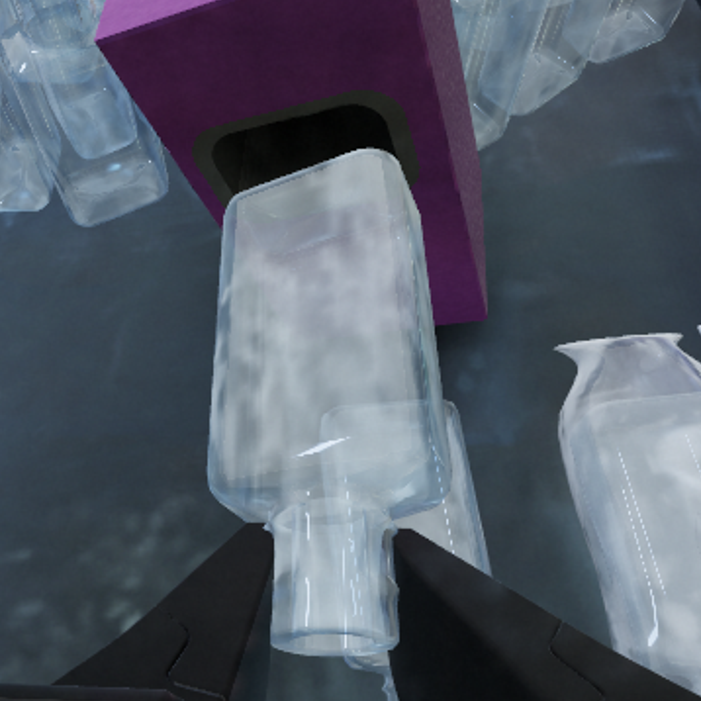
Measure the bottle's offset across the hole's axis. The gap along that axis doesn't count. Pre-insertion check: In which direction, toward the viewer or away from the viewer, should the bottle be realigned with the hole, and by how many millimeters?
Away from the viewer, 3.0 mm
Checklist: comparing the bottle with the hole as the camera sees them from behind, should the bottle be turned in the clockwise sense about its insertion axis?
Yes
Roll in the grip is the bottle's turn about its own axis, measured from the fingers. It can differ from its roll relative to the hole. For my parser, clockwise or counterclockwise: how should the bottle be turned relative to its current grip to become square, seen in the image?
clockwise
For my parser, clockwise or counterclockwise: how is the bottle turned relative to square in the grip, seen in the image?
counterclockwise
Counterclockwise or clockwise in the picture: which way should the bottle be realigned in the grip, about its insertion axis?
clockwise
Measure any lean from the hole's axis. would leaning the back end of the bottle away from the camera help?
yes
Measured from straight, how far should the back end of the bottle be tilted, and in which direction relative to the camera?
5.3°, away from the camera
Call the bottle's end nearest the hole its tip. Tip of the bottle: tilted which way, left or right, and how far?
4.3° to the left
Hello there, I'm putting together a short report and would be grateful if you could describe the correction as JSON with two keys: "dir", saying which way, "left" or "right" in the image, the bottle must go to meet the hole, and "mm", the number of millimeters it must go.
{"dir": "left", "mm": 3.7}
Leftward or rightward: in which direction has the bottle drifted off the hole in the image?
Rightward
